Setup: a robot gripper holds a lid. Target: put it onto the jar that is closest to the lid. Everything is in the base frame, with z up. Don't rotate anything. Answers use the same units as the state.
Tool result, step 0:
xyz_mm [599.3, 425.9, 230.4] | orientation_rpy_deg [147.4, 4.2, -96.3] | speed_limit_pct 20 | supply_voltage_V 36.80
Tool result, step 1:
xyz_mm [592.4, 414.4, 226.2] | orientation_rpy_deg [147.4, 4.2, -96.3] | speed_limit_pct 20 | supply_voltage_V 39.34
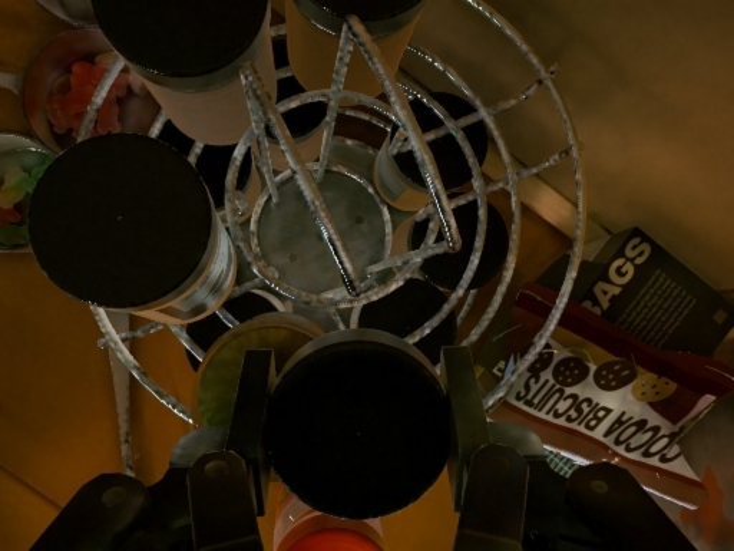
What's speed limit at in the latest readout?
20%
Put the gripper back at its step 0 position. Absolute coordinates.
[599.3, 425.9, 230.4]
